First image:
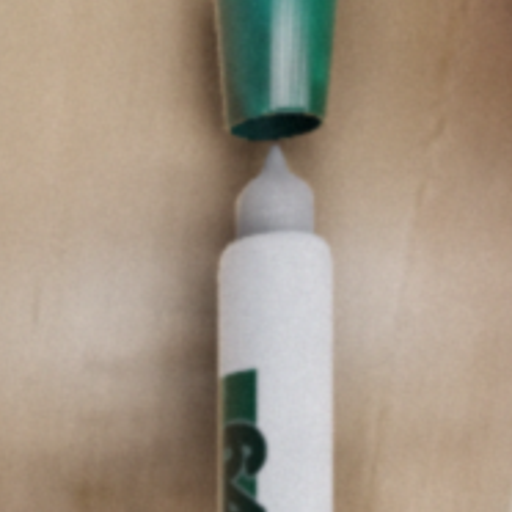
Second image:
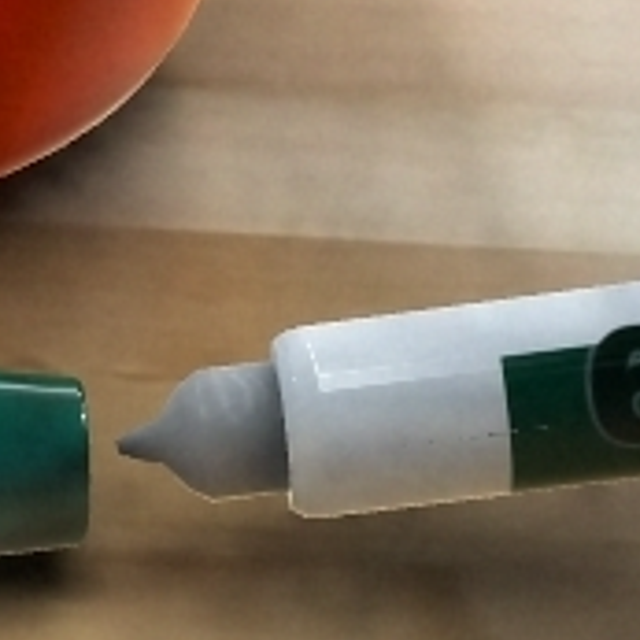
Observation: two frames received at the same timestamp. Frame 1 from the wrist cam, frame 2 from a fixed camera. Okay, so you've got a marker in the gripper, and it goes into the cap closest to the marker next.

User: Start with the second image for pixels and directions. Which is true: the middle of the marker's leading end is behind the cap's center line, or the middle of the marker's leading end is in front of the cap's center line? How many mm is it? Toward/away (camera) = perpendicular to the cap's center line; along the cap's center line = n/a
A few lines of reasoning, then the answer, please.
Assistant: The second image: leading end at (117, 447), cap at (80, 461)
The first image: leading end at (274, 146), cap at (275, 127)
Let g be the gap along the axis, d the offset away from the second image's camera, and s the offset downward in the second image
s ≈ -1.2 mm
In the second image it looks 3.3 mm out along the axis: 0.99 g - 0.11 d = 3.3
In the first image it looks -0.1 mm across the axis (right is positive): 0.67 d - 0.74 s = -0.1
Solving: g = 3.2 mm, d = -1.5 mm
So: In front, 1.5 mm

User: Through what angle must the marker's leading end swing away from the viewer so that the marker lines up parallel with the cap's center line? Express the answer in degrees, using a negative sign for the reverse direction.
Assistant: -6

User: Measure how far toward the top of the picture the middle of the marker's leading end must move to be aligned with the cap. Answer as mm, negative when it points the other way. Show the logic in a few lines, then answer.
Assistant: Leading end at (117, 447), cap at (80, 461)
Gap along the axis ≈ 3.2 mm
Pushed straight in, it lands at (82, 448)
Its miss has a component of 12.8 px toward the top of the picture
Scale that way ≈ 11.06 px/mm
Offset = 12.8 / 11.06 = 1.2 mm
So: -1.2

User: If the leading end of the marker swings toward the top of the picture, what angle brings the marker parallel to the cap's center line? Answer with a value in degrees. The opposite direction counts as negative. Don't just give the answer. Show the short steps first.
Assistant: Leading end at (117, 447)
30 mm back along its center line: (446, 405)
If it were straight, that would be at (444, 438)
The difference has a component of 32.9 px toward the top of the picture
At about 11.04 px/mm, that's 32.9 / 11.04 = 3.0 mm
Its back end leans asin(3.0 / 30) = 6° that way, so its leading end points toward the bottom of the picture
So: +6

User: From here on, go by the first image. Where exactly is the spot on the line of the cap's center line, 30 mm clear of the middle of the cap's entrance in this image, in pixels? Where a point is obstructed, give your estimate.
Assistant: (274, 331)

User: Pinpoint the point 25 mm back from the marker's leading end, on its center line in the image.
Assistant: (274, 315)

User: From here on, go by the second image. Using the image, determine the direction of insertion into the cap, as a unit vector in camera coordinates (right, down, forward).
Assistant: [-0.99, 0.03, -0.09]

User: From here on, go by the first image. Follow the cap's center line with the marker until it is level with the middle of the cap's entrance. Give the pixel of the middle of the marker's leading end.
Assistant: (274, 123)
